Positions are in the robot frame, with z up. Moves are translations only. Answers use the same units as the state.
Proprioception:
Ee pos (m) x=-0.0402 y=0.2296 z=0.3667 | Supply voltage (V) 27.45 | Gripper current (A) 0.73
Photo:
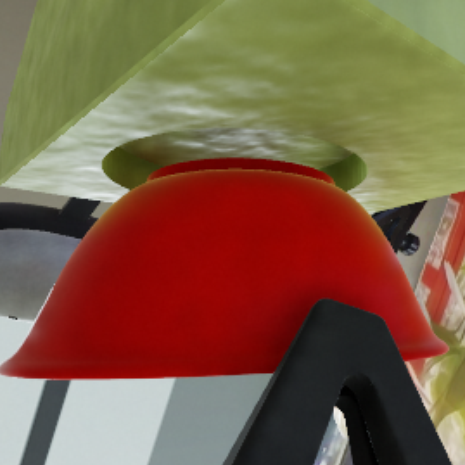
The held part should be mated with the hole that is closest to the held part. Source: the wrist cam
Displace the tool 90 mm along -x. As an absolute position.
x=-0.1302 y=0.2296 z=0.3667

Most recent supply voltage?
27.45 V
